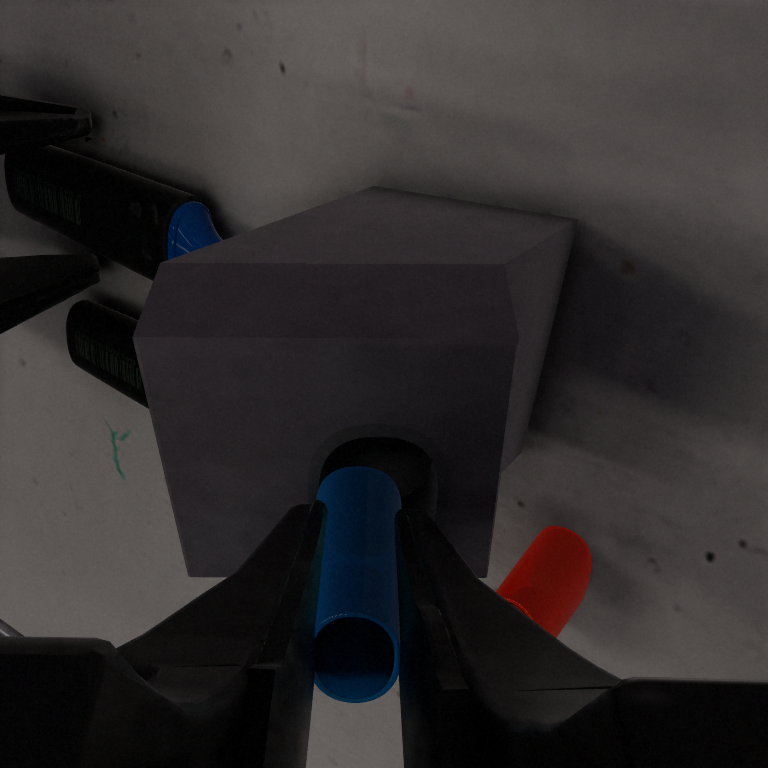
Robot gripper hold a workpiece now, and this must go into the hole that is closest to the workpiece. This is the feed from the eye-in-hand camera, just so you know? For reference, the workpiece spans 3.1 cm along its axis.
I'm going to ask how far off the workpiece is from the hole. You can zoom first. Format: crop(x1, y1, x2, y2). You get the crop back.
crop(120, 250, 540, 670)
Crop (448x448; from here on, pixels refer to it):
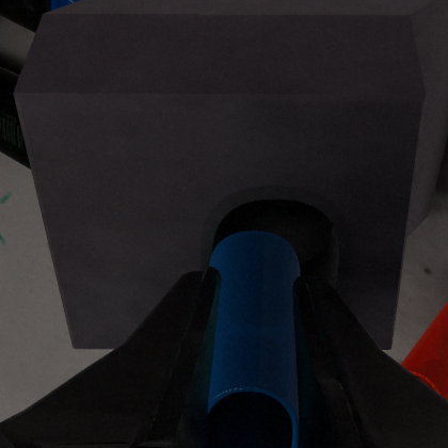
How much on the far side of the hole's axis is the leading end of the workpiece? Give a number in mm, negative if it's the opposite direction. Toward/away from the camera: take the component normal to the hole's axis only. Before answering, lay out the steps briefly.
Leading end at (254, 283), hole at (275, 267)
Gap along the axis ≈ 0.6 mm
Pushed straight in, it lands at (254, 281)
Its miss has a component of 14.7 px farther from the camera
Scale that way ≈ 3.79 px/mm
Offset = 14.7 / 3.79 = 3.9 mm
Answer: 3.9
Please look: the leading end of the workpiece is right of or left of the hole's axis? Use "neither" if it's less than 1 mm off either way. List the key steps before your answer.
Leading end at (254, 283), hole at (275, 267)
Gap along the axis ≈ 0.6 mm
Pushed straight in, it lands at (254, 281)
Its miss has a component of 20.4 px left
Scale that way ≈ 5.67 px/mm
Offset = 20.4 / 5.67 = 3.6 mm
Answer: Left
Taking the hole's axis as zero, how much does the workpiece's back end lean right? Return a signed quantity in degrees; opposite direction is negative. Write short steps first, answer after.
Leading end at (254, 283)
30 mm back along its center line: (249, 434)
If it were straight, that would be at (250, 434)
The difference has a component of 0.9 px left
At about 6.58 px/mm, that's 0.9 / 6.58 = 0.1 mm
Its back end leans asin(0.1 / 30) = 0° that way
Answer: 0
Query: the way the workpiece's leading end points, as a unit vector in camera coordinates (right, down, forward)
[0.00, -0.64, 0.77]
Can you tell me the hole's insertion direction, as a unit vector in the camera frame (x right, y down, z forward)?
[0.00, -0.65, 0.76]
